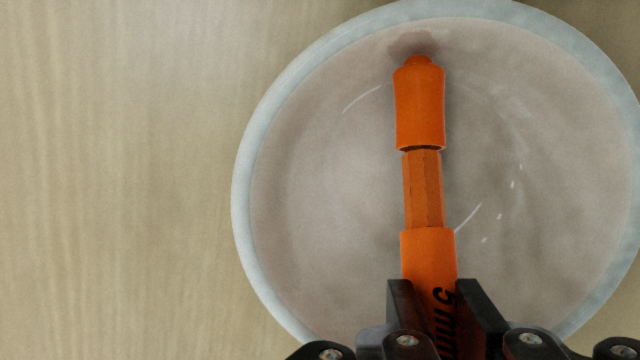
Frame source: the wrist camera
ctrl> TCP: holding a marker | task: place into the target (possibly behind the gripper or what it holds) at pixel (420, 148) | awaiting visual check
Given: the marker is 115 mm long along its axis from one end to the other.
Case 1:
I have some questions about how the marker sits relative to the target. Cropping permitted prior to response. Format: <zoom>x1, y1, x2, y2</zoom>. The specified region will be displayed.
<zoom>360, 140, 540, 320</zoom>
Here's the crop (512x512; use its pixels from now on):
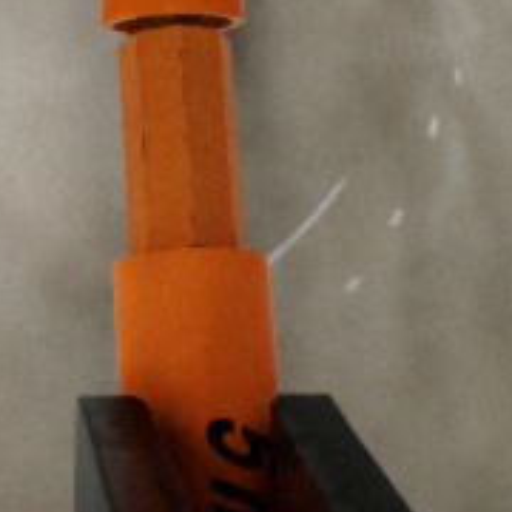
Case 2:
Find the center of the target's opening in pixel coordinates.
(172, 24)
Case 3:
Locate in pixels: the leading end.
(173, 43)
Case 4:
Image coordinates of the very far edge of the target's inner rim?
(172, 34)
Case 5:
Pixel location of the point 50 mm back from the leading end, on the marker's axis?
(203, 465)
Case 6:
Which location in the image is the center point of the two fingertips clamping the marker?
(200, 479)
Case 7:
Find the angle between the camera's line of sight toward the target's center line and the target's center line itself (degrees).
80°
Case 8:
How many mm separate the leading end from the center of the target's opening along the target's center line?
2.8 mm
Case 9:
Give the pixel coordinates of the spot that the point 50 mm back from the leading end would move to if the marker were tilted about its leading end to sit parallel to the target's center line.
(186, 462)
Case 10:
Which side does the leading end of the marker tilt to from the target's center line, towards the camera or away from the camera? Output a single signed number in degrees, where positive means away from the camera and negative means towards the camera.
10
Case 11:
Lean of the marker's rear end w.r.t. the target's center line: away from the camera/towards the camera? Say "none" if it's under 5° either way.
towards
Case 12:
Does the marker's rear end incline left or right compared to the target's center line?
right
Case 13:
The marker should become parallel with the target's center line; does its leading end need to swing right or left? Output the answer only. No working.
right
